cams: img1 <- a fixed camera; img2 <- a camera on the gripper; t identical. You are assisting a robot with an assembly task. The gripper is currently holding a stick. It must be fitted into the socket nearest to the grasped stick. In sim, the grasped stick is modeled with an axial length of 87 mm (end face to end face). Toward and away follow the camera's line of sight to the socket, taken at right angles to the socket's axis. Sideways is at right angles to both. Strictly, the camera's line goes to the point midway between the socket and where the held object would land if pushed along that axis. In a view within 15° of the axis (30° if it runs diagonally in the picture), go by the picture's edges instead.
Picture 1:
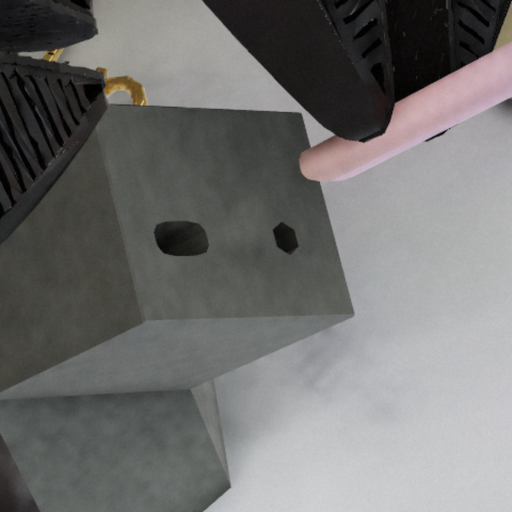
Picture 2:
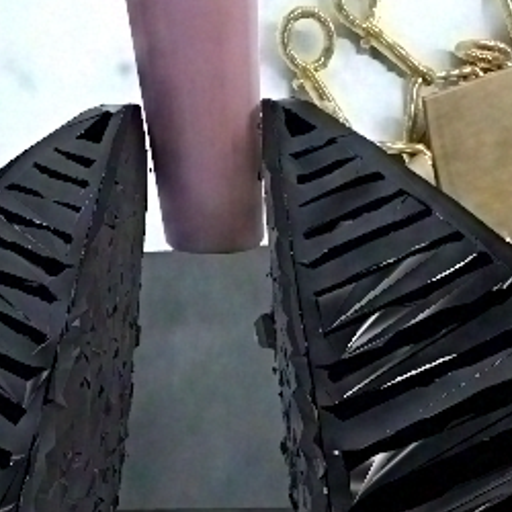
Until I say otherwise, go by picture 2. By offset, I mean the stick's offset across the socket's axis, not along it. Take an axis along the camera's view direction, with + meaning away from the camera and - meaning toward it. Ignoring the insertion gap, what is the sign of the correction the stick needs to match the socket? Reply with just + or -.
+
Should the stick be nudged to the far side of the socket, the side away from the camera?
Yes
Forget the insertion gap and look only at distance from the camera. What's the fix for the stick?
Move it away from the camera.
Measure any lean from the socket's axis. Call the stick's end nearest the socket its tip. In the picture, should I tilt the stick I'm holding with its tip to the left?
No
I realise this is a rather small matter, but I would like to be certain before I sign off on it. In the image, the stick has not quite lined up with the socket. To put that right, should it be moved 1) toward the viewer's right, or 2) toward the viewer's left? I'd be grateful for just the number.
1
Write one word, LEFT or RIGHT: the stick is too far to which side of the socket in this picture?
LEFT
